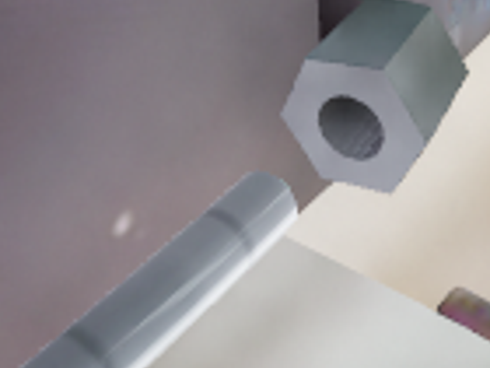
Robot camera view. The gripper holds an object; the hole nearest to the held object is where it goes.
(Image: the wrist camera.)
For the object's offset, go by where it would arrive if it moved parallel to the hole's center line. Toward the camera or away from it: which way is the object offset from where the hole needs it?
Toward

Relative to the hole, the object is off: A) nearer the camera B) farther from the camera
A

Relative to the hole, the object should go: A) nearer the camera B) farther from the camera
B

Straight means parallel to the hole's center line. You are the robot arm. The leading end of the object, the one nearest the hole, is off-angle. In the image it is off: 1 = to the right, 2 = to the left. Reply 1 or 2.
1

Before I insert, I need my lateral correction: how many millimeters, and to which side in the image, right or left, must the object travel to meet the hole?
3.0 mm, right
